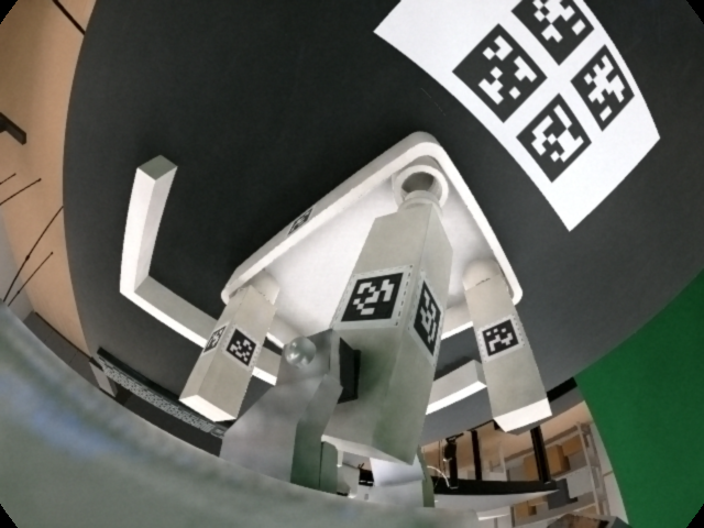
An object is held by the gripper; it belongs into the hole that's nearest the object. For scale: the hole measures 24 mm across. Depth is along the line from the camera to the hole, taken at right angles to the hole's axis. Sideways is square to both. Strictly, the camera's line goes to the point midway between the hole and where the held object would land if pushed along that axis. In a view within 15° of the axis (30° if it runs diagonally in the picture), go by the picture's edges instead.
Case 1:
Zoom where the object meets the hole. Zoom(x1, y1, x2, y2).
zoom(340, 140, 540, 340)
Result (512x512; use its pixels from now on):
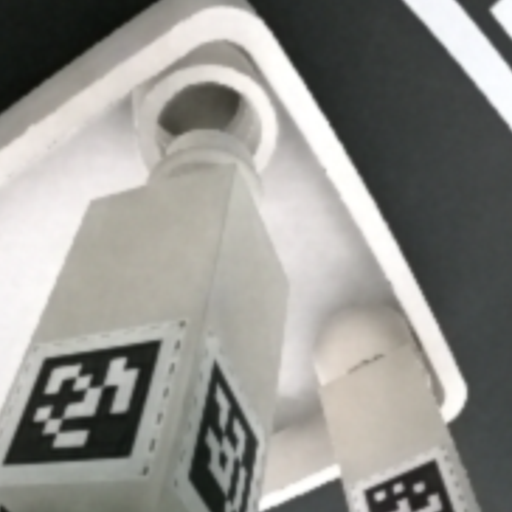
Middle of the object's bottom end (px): (210, 166)
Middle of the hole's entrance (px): (208, 132)
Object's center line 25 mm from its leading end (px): (192, 239)
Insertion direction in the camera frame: [0.10, -0.59, 0.80]
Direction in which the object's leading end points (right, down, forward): [0.31, -0.71, 0.63]
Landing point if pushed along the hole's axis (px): (205, 146)
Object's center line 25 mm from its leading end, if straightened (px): (224, 222)
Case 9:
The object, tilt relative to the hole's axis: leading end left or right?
Right
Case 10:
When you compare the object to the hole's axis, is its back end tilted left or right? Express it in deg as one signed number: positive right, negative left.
-16
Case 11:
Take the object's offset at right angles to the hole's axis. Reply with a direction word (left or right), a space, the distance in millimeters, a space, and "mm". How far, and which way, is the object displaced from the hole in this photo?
left 2 mm
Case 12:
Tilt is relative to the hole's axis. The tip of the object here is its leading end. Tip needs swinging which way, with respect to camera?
Away from the camera.
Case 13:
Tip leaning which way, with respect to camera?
Toward the camera.
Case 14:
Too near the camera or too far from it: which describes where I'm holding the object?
Too far from it.
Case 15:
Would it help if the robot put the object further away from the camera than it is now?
No
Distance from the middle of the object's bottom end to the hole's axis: 4 mm
